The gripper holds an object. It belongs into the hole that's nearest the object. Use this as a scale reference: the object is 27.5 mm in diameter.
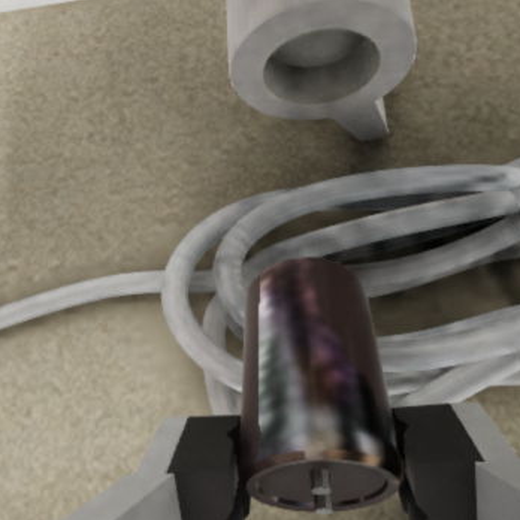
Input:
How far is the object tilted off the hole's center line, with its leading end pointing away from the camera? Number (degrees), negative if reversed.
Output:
30

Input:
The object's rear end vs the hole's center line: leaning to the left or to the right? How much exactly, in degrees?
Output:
Right, 1°

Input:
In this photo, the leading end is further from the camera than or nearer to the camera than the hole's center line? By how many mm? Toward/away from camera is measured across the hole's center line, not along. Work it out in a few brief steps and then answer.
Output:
Leading end at [304, 294], hole at [320, 71]
Gap along the axis ≈ 58.5 mm
Pushed straight in, it lands at [287, 81]
Its miss has a component of 5.9 px further from the camera
Scale that way ≈ 2.3 px/mm
Offset = 5.9 / 2.3 = 2.6 mm
Final answer: Further, 2.6 mm

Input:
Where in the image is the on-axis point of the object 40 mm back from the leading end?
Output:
[321, 483]

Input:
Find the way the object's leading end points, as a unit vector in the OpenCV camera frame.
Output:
[0.02, -0.67, 0.74]

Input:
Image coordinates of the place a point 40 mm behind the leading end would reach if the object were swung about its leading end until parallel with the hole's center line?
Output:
[320, 489]

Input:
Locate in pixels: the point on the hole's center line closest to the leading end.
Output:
[345, 289]
